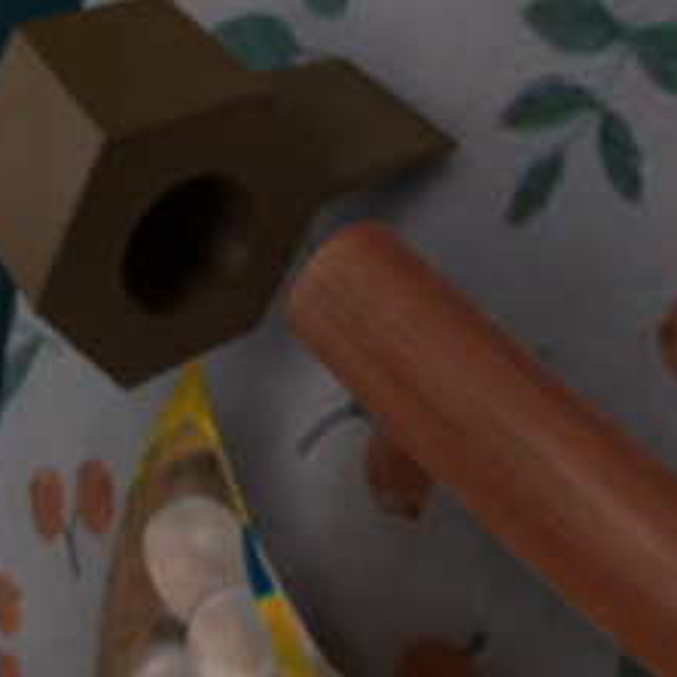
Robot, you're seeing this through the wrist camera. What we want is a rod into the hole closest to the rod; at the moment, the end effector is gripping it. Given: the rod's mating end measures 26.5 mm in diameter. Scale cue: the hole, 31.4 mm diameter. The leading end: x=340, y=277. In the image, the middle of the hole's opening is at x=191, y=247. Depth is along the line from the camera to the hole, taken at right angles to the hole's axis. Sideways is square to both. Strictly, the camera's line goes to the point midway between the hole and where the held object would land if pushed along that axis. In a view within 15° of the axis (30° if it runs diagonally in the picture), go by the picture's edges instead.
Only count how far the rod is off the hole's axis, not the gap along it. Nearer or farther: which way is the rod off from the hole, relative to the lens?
Farther

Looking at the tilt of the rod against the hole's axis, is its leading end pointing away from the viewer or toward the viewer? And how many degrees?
7° toward

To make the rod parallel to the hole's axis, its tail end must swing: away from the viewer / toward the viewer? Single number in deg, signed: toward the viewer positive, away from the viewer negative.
7
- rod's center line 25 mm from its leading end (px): x=435, y=367
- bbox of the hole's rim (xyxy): [122, 174, 255, 315]
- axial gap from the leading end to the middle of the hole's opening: 30.3 mm
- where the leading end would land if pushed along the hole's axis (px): x=250, y=192
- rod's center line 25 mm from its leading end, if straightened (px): x=431, y=359
